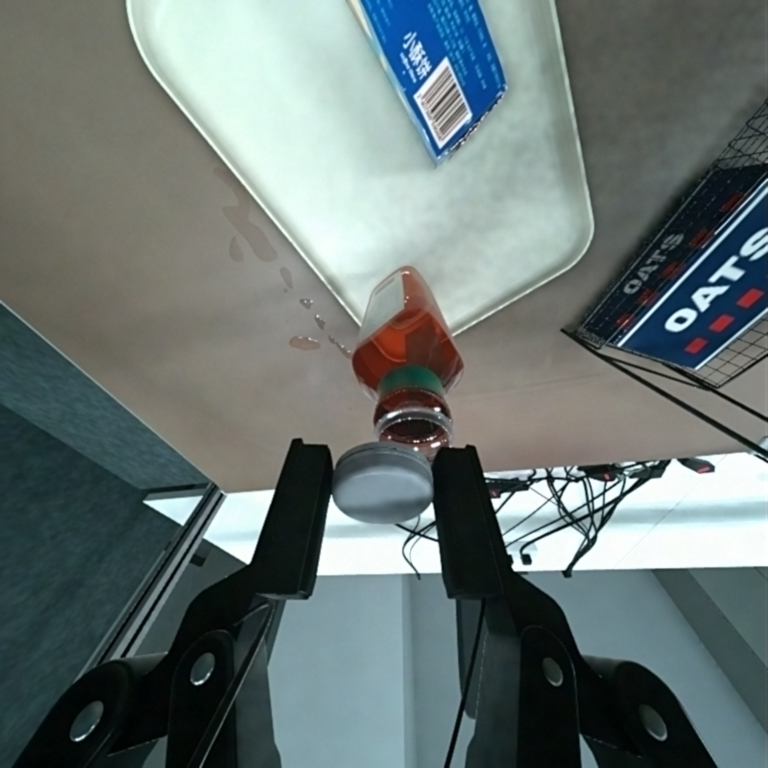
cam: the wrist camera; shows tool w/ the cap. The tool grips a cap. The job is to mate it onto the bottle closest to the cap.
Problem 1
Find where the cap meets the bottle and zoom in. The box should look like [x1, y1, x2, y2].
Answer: [240, 360, 460, 580]
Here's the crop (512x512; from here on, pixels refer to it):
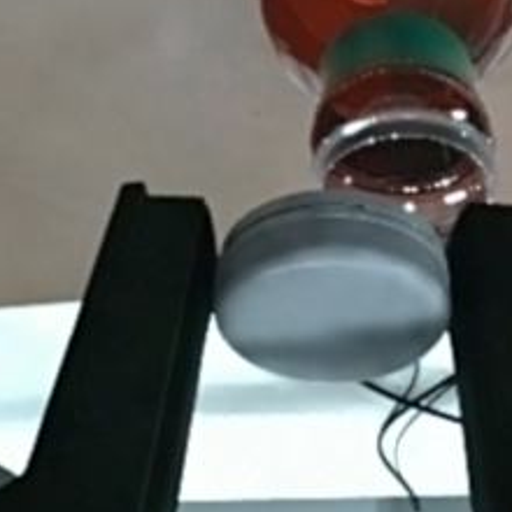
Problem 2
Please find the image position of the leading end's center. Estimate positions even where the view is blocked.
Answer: (332, 265)
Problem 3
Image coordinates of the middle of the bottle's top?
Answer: (406, 236)
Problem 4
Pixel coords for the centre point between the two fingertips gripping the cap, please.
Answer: (332, 206)
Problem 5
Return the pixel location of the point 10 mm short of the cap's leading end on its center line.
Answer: (332, 318)
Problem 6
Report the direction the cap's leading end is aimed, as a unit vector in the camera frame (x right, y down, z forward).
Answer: [0.00, -0.56, 0.83]
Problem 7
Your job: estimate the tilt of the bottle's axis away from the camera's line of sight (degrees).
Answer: 55.5 degrees
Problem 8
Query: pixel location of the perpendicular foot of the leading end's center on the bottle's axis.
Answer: (410, 282)
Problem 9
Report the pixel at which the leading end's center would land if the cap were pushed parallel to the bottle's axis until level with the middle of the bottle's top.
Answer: (334, 220)
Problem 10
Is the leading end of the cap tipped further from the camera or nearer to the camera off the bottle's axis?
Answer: Further
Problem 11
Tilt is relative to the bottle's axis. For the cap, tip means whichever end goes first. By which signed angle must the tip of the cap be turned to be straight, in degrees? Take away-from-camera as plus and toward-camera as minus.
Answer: -3.0°
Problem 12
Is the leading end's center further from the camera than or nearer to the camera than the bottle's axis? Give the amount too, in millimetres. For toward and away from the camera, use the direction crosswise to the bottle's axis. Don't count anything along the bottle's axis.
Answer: Nearer, 5.2 mm
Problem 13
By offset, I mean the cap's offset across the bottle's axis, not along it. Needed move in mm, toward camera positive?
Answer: -5.2 mm
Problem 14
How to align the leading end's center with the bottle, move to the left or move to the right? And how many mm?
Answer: Right, 14.1 mm
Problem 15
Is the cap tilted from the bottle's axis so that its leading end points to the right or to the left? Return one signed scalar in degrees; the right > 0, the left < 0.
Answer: -2.5
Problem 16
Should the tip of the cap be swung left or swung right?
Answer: It should be swung right.
